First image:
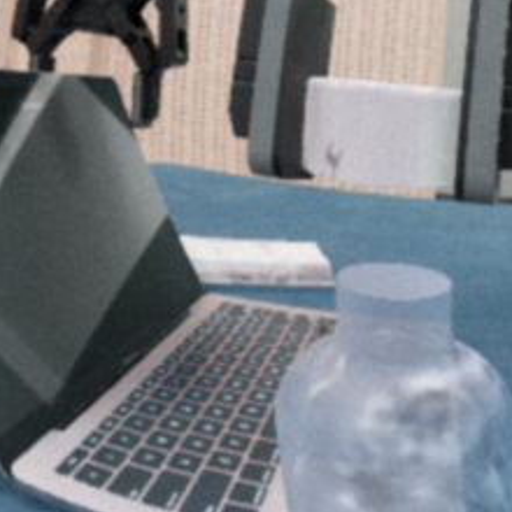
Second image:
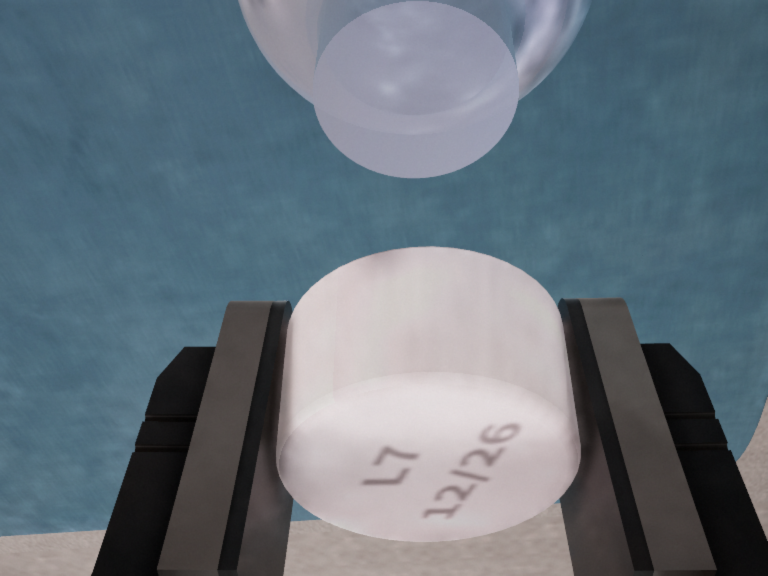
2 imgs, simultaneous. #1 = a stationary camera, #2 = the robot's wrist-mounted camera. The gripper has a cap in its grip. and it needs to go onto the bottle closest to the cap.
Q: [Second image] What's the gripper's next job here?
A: Shift the cap 15.6 mm to the near side. Then push it straight on.
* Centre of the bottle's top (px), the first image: (394, 279)
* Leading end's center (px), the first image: (384, 172)
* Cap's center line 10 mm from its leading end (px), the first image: (387, 122)
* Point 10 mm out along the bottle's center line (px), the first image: (395, 238)
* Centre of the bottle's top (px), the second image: (415, 97)
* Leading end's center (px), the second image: (424, 343)
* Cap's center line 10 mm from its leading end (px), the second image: (426, 414)
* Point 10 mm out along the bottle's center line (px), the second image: (416, 145)
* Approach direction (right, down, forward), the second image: [0.01, -0.72, 0.69]
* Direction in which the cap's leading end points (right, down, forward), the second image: [0.00, -0.73, 0.68]
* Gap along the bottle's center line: 27.3 mm
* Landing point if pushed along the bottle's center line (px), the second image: (420, 193)
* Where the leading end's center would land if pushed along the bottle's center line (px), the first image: (380, 302)
